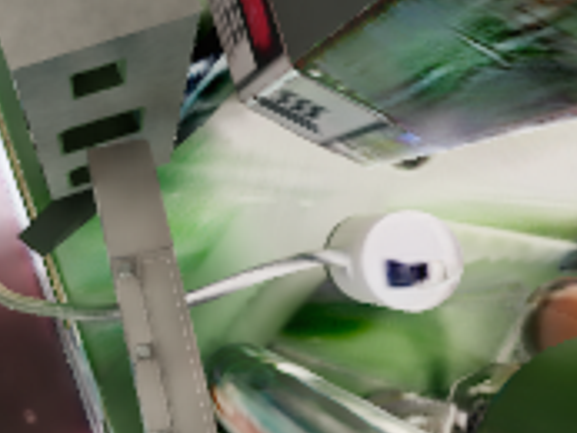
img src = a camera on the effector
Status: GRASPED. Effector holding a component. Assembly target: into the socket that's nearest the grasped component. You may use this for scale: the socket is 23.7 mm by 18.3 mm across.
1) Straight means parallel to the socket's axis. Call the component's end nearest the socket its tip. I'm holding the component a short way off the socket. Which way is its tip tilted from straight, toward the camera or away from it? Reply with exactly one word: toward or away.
away
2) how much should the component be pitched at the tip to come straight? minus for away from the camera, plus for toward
+5°
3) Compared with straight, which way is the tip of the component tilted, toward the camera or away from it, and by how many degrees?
Away from the camera, 5°
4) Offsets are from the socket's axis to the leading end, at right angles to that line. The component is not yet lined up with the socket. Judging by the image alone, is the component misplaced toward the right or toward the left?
Toward the right
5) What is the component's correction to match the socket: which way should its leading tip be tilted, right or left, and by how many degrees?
Left, 6 degrees
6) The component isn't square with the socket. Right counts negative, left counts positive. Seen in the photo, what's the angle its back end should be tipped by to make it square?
-6°
